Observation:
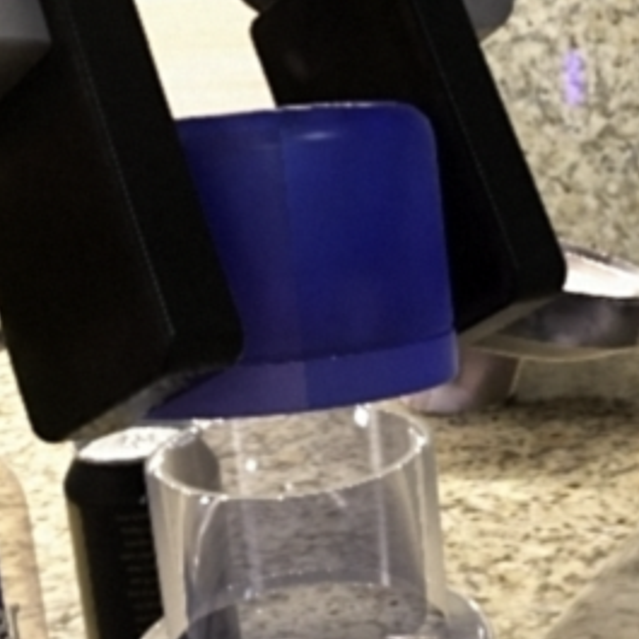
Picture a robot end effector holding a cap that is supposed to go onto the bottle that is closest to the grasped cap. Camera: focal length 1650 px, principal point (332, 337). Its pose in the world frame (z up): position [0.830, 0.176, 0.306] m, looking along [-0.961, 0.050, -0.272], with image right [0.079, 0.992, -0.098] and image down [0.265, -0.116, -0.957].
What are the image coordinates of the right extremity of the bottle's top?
(433, 431)

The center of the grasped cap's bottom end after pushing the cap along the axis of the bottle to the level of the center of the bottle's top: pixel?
(287, 449)

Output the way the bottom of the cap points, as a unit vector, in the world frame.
[0.17, -0.02, -0.98]

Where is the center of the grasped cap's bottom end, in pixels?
(280, 390)

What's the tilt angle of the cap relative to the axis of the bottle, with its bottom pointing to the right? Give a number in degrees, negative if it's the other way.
-1

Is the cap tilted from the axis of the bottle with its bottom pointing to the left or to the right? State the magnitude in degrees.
1° left

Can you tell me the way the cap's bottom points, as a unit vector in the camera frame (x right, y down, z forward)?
[0.09, 0.99, 0.10]

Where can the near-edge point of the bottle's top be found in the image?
(295, 501)

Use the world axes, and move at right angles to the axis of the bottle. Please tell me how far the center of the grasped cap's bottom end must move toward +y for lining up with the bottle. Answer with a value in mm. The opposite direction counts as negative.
0.2

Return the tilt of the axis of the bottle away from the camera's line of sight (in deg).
71

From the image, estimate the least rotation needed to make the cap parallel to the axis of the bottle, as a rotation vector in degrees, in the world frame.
[1, 10, 0]

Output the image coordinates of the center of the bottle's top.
(289, 448)

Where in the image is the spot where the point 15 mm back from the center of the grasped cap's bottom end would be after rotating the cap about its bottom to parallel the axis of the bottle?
(261, 219)

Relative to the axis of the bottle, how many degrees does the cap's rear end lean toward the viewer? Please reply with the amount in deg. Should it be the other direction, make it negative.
-10

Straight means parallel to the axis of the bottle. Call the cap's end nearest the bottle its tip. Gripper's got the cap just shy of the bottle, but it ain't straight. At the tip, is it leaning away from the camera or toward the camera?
Toward

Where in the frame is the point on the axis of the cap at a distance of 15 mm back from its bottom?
(263, 215)

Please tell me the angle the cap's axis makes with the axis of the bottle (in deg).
10
